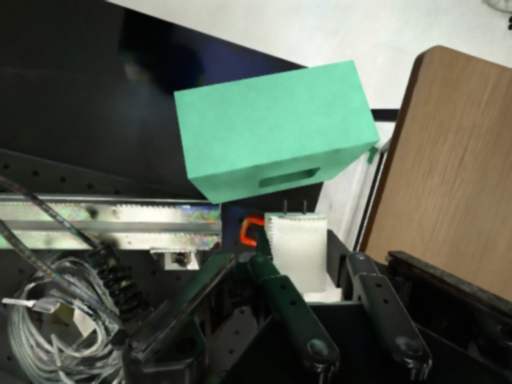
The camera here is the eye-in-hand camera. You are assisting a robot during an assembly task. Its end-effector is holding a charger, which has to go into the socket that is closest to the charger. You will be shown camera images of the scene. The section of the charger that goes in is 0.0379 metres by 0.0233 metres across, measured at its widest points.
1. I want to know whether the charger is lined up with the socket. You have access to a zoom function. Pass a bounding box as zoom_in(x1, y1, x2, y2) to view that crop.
zoom_in(230, 160, 420, 350)
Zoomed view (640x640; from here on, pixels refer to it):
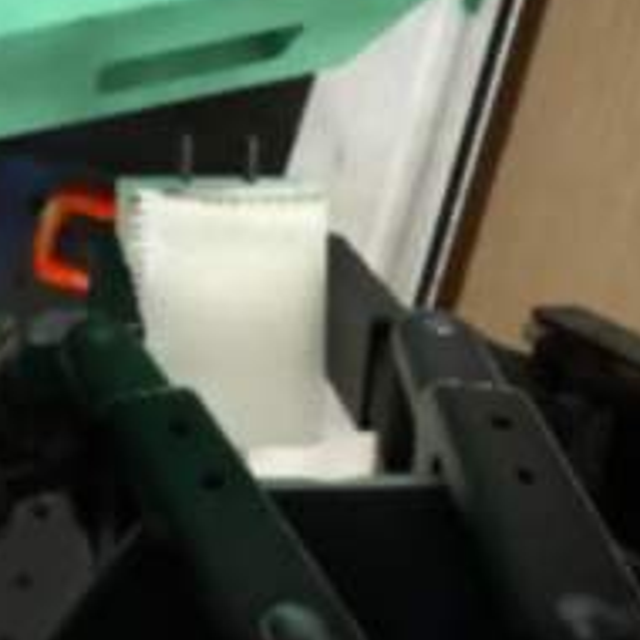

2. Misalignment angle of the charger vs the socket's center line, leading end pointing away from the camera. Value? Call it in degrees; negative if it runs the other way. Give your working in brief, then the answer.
If it were straight, the charger would be seen about 82° from end-on
It's seen about 92° from end-on
Its tail end leans 92 - 82 = 10° away from the camera, so its leading end points toward the camera
Final answer: -10

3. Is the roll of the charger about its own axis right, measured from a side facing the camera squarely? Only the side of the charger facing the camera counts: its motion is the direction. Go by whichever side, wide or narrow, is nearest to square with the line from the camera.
Yes

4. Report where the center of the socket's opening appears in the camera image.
(196, 61)

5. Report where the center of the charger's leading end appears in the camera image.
(217, 136)

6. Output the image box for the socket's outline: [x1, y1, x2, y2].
[95, 21, 311, 96]

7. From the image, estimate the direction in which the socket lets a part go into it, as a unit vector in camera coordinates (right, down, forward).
[-0.21, -0.96, 0.20]

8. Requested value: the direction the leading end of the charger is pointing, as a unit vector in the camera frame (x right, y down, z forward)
[0.01, -1.00, 0.00]

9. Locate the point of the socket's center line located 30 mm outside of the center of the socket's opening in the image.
(231, 203)

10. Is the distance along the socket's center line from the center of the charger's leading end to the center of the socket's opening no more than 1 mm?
No

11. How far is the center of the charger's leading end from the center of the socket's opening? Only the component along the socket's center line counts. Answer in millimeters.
17.3 mm

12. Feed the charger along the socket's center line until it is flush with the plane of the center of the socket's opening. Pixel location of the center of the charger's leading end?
(196, 52)
